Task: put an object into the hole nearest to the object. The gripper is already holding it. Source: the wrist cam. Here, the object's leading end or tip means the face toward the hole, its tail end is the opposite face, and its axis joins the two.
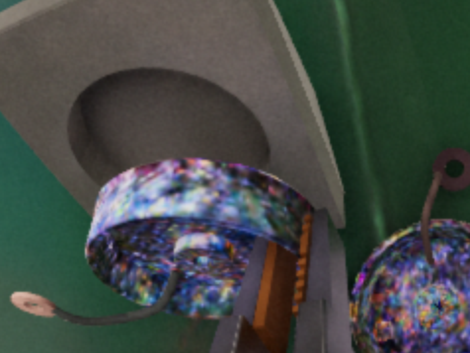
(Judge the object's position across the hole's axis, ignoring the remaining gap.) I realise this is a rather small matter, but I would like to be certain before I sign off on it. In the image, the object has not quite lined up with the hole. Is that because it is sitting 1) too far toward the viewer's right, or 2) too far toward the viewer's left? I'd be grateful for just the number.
1

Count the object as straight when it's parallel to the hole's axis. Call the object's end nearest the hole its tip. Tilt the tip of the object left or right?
Right

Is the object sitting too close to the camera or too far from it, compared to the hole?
Too close

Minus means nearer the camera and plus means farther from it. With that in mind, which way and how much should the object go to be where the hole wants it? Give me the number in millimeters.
+7 mm

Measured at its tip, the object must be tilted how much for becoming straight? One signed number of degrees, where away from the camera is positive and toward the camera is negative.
+4°

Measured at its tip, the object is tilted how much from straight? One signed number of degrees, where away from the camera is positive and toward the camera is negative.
-4°
